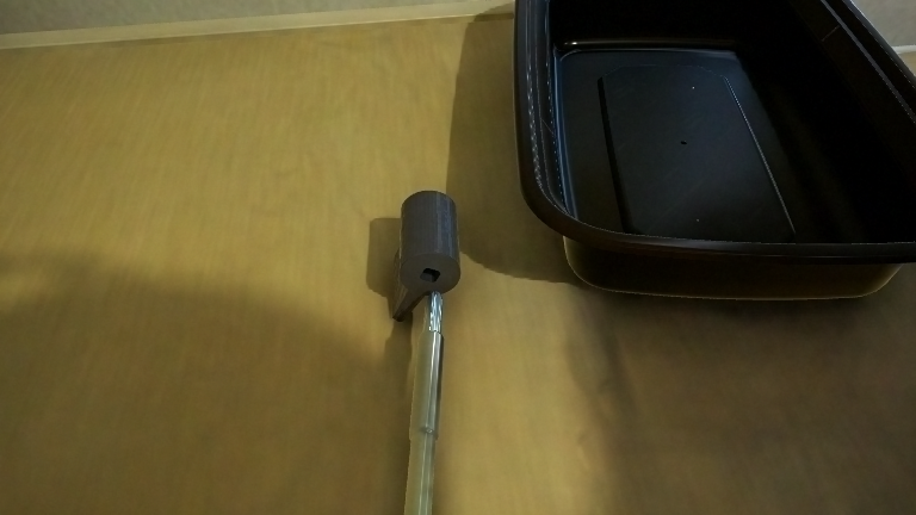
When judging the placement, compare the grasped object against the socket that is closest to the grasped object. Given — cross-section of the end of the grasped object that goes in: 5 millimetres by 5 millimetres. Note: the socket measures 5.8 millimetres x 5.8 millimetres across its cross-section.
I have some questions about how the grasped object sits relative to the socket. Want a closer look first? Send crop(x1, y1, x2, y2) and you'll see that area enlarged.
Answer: crop(370, 240, 510, 380)
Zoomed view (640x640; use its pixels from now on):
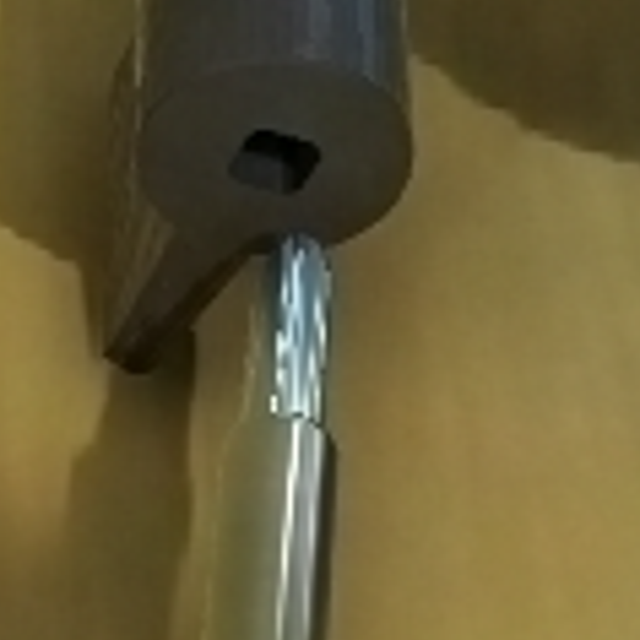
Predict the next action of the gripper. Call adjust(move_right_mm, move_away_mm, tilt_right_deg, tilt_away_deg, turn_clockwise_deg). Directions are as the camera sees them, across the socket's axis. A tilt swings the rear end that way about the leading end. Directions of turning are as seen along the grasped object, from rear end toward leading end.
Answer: adjust(-1.5, -4.5, 4, 5, 4)
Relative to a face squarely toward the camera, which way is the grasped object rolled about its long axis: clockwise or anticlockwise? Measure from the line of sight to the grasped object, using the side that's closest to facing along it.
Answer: Clockwise
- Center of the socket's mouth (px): x=274, y=162
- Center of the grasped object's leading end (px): x=297, y=231
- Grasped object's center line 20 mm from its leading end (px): x=281, y=433
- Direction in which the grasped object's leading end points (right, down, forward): [0.03, -0.63, 0.77]
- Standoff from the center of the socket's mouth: 0.26 cm
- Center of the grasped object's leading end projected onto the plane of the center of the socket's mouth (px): x=296, y=205
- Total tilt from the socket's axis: 7 deg
